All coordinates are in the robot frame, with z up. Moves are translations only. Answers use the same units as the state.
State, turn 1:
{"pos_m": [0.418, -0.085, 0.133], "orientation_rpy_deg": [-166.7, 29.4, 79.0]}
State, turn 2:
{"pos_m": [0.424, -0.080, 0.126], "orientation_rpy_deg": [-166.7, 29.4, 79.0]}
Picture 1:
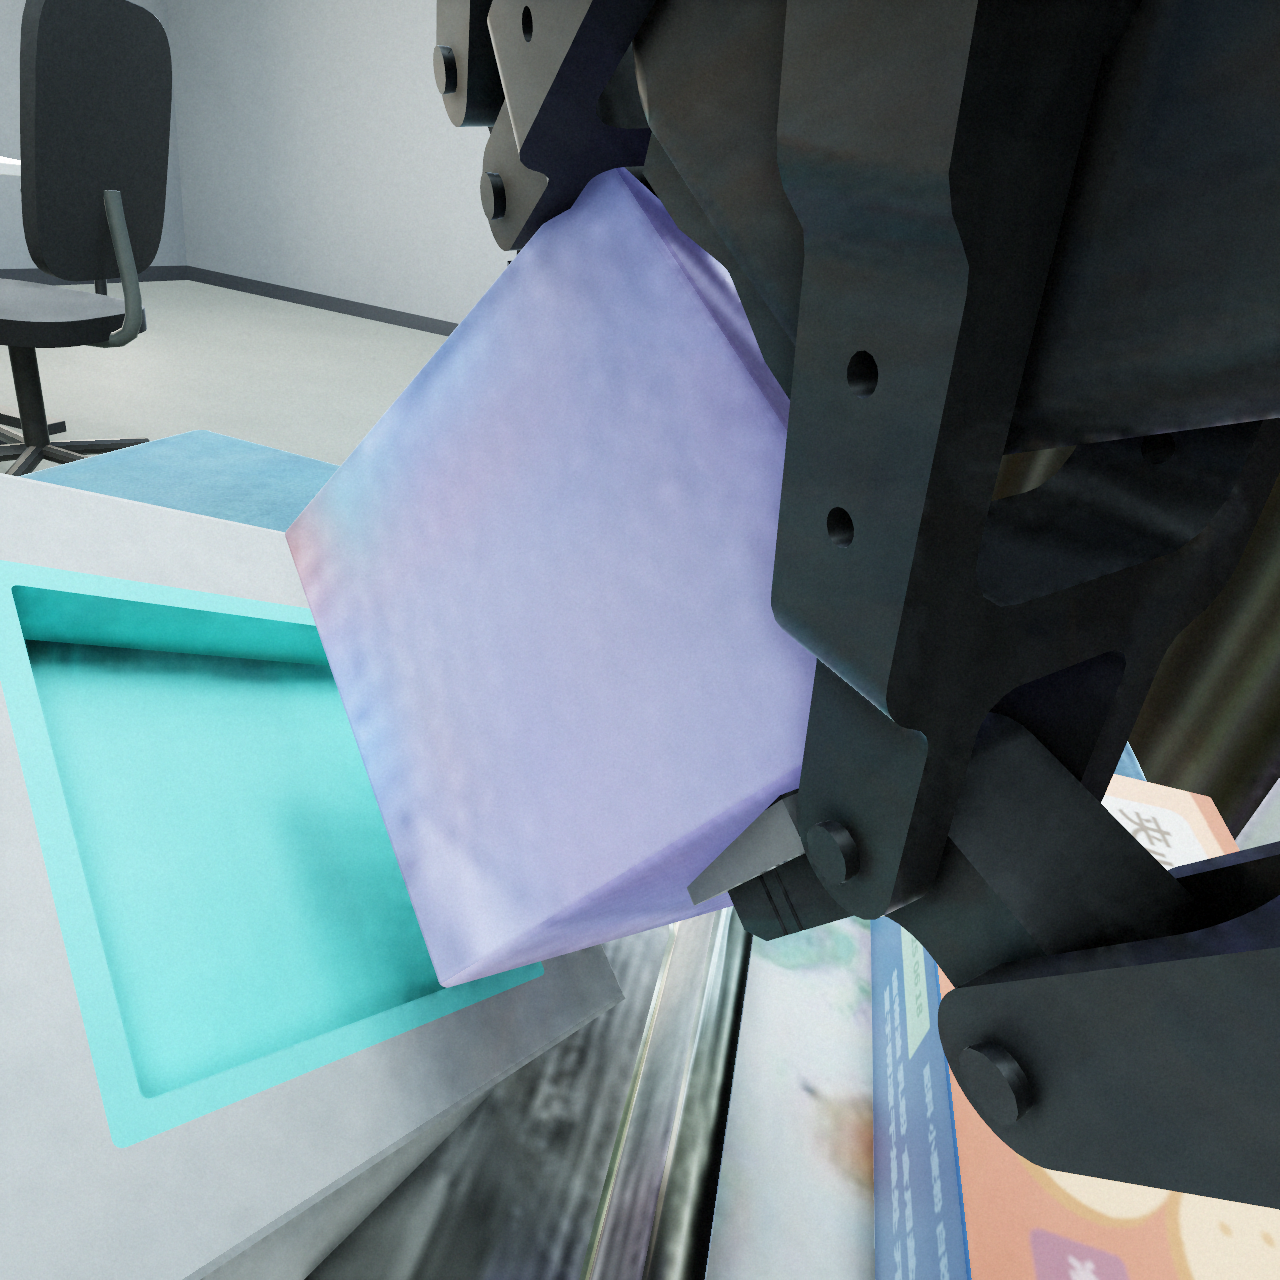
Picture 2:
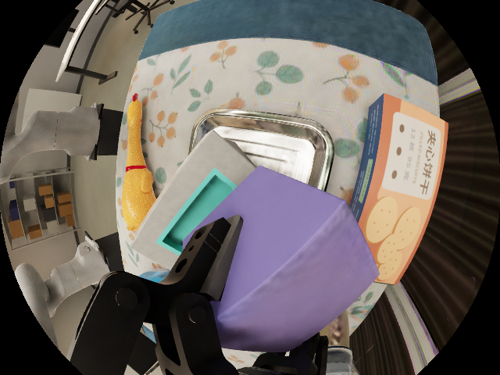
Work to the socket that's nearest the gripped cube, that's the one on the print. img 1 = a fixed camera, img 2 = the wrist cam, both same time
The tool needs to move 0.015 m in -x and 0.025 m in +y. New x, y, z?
[0.409, -0.055, 0.126]
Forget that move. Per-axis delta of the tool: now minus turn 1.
[0.006, 0.005, -0.007]
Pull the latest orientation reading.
[-166.7, 29.4, 79.0]
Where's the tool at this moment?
[0.424, -0.080, 0.126]
